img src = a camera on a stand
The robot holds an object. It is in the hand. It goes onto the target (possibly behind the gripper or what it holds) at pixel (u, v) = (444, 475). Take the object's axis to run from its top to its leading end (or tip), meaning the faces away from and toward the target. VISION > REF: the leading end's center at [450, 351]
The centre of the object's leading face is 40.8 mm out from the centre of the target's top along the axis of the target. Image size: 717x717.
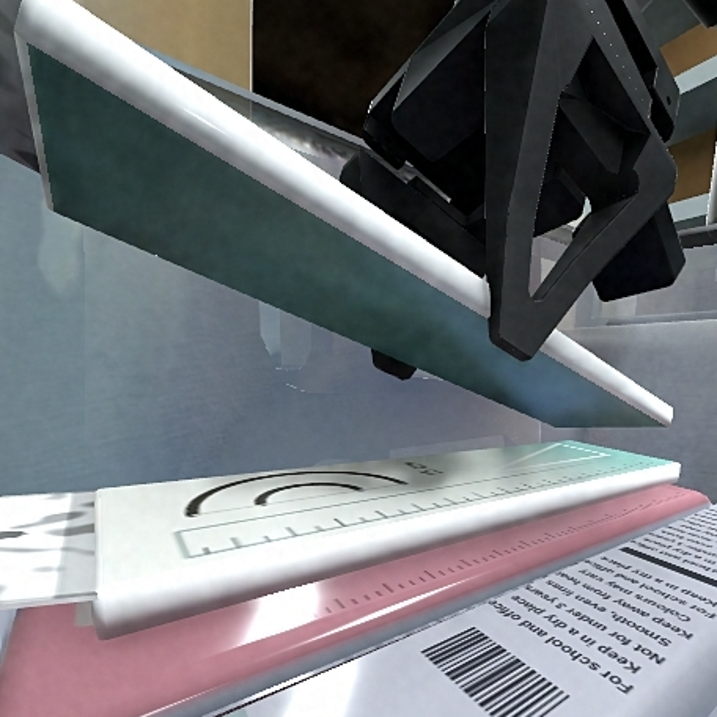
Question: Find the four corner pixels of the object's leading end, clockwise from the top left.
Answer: [10, 25], [671, 427], [555, 428], [46, 210]
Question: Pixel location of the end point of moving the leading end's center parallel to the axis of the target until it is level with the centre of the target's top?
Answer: [446, 471]
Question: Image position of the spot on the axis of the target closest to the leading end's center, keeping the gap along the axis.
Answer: [448, 350]
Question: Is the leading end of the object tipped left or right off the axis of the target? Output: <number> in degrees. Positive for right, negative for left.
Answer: -10
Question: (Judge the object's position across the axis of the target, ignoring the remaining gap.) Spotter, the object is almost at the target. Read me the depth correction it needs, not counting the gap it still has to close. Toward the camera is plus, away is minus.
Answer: +5.1 mm
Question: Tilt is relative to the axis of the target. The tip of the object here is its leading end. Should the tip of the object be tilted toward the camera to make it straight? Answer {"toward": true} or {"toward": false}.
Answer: {"toward": false}
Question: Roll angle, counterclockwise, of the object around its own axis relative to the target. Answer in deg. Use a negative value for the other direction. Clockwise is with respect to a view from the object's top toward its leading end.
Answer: 0
